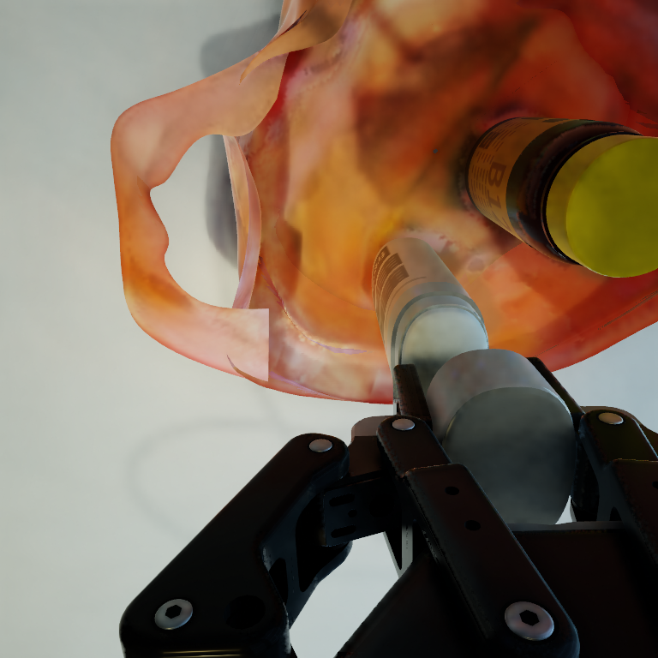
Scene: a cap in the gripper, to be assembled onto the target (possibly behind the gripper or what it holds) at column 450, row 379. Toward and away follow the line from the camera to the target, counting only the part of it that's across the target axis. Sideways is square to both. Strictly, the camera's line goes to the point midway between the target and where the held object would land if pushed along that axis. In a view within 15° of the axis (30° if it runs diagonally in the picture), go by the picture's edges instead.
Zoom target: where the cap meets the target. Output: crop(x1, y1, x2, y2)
crop(390, 280, 620, 510)
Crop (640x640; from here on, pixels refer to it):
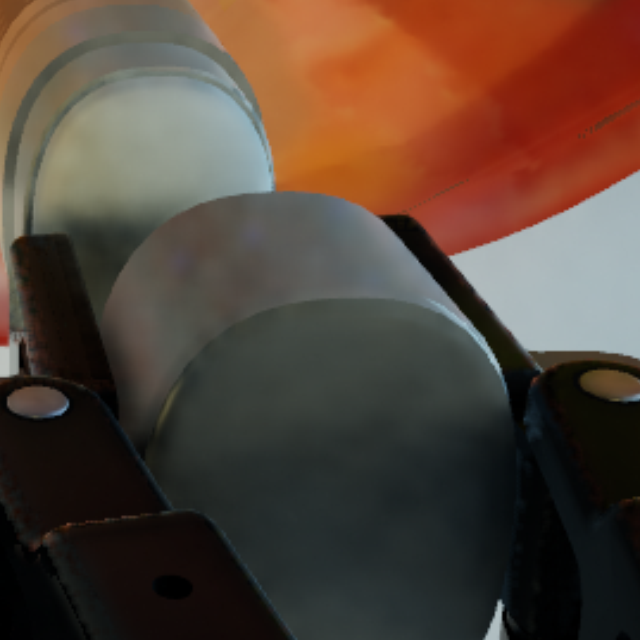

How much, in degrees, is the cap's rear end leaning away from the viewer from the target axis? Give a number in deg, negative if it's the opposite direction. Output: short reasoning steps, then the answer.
Leading end at (258, 408)
20 mm back along its center line: (321, 532)
If it were straight, that would be at (323, 534)
The difference has a component of 3.0 px toward the viewer
At about 10.2 px/mm, that's 3.0 / 10.2 = 0.3 mm
Its rear end leans asin(0.3 / 20) = 1° that way, so its leading end points away from the viewer
Answer: -1

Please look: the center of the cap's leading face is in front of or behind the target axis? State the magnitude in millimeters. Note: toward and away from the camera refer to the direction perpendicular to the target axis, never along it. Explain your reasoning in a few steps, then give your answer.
Leading end at (258, 408), target at (167, 275)
Gap along the axis ≈ 25.1 mm
Pushed straight on, it lands at (197, 289)
Its miss has a component of 24.6 px away from the viewer
Scale that way ≈ 8.22 px/mm
Offset = 24.6 / 8.22 = 3.0 mm
Answer: 3.0 mm behind

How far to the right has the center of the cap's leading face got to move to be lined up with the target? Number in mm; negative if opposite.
-2.2

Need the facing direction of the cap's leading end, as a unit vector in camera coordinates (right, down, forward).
[0.00, -0.34, 0.94]

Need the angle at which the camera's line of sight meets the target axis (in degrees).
29

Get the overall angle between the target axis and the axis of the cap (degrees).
1
